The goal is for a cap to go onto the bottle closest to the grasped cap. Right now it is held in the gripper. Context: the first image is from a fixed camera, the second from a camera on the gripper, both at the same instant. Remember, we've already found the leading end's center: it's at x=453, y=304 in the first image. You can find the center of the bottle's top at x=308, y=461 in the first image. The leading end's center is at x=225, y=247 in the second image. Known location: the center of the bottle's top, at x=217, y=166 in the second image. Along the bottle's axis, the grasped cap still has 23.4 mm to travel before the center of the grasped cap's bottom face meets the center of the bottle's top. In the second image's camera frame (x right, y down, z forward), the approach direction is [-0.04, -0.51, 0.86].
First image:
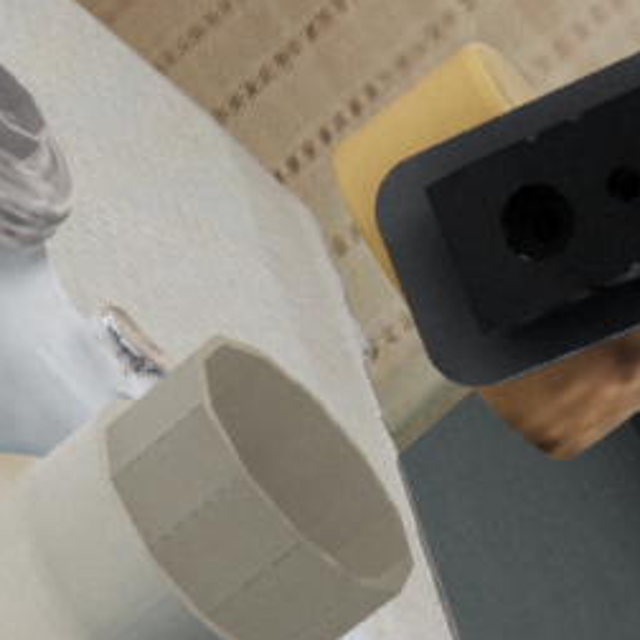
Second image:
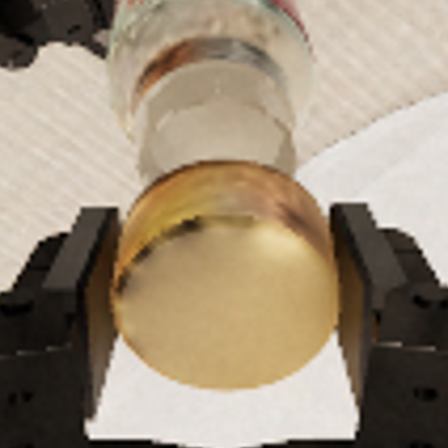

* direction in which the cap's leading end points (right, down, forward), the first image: [-0.77, 0.57, 0.29]
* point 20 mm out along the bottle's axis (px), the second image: x=223, y=223
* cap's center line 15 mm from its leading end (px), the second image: x=225, y=299
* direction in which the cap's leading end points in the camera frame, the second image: [0.02, -0.49, 0.87]
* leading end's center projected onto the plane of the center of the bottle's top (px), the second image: x=218, y=178
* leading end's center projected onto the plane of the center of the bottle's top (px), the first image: x=290, y=437

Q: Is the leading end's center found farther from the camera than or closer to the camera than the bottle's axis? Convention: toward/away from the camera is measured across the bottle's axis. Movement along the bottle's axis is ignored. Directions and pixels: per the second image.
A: farther

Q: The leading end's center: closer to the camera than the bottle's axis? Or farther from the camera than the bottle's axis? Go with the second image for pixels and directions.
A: farther

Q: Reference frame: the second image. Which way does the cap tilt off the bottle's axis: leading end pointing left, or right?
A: right

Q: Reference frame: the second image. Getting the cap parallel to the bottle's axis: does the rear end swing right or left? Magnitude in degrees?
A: right, 4°

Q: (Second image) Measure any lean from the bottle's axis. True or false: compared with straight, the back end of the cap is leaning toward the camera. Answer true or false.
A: true

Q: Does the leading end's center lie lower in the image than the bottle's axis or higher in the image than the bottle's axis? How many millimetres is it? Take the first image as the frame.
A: higher, 3.3 mm

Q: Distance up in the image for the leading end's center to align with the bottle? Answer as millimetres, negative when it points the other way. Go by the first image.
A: -3.3

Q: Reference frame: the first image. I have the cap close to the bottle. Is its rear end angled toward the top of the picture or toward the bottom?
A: Bottom

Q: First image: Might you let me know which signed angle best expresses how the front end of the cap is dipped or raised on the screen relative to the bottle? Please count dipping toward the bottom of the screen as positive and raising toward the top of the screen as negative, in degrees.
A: -2°
